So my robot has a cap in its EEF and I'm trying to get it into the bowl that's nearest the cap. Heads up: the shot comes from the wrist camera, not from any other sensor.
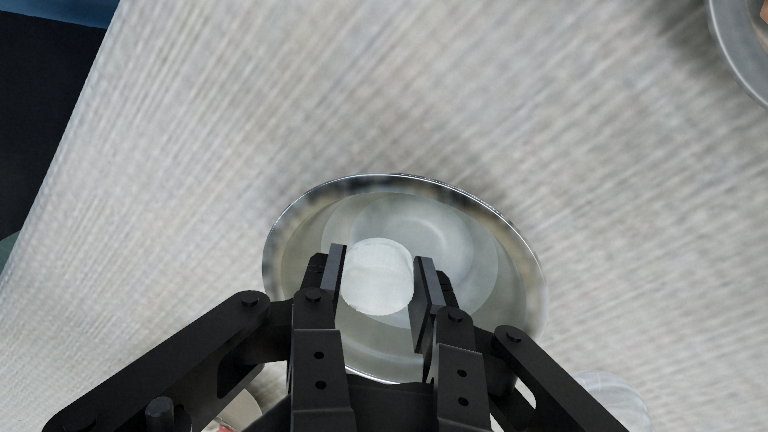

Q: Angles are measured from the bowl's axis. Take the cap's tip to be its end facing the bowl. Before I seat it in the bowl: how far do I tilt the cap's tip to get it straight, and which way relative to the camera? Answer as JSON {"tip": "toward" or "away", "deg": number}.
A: {"tip": "away", "deg": 4}
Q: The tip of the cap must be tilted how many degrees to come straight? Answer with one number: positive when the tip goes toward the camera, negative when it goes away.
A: -4°
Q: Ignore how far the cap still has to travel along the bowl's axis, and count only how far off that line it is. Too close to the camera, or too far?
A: Too close.
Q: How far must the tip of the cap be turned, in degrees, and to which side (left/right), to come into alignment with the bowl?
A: 10 degrees, right
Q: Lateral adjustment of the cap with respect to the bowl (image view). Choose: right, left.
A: Right
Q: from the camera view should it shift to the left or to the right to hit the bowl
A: to the right
